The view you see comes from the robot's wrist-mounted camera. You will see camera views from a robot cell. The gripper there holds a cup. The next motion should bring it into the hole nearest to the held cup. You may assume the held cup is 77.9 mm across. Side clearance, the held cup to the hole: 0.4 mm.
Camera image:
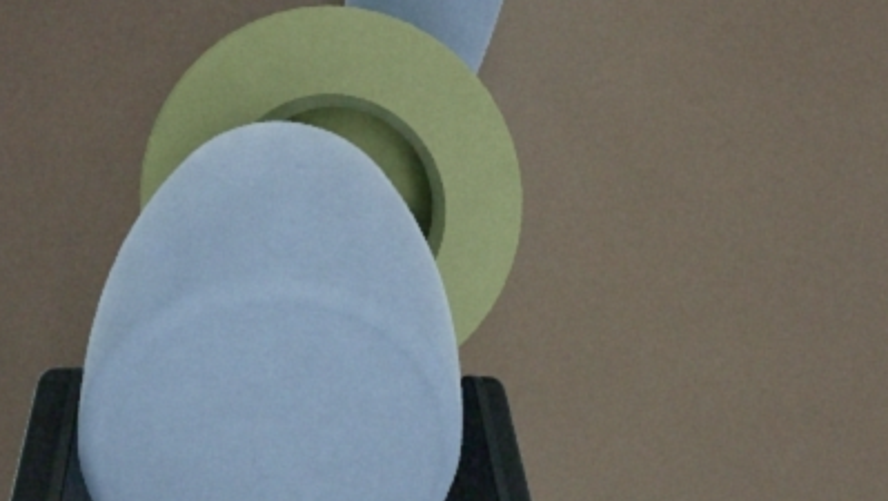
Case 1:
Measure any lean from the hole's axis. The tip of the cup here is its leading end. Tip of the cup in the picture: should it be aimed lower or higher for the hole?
lower
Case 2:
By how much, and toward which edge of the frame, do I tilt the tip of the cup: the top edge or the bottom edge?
8° toward the bottom edge
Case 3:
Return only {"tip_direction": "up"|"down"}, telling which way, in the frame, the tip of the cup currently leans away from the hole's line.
{"tip_direction": "up"}
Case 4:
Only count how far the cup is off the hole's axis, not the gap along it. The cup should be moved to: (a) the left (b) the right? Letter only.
b
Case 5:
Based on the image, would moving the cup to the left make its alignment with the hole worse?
Yes
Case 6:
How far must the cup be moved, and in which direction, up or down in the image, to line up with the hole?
10.3 mm up
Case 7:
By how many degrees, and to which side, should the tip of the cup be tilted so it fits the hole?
6° to the right
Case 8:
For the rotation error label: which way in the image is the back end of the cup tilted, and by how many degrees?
Right, 6°
